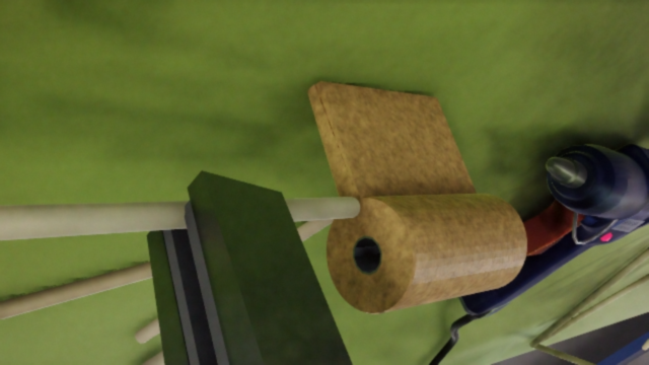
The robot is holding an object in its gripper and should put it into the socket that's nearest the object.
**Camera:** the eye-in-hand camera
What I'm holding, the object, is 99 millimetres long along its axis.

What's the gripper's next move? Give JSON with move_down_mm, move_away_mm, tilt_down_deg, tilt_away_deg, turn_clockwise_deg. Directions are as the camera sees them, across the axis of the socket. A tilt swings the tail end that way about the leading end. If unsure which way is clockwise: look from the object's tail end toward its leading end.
{"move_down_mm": 9.8, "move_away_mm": -1.1, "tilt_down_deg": 0, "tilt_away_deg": 6, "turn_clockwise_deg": 0}
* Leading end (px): (353, 207)
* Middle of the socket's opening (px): (367, 255)
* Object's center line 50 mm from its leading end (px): (149, 216)
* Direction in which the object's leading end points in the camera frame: [0.62, 0.00, 0.78]
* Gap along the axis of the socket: 1.7 mm
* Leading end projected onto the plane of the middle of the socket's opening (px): (359, 206)
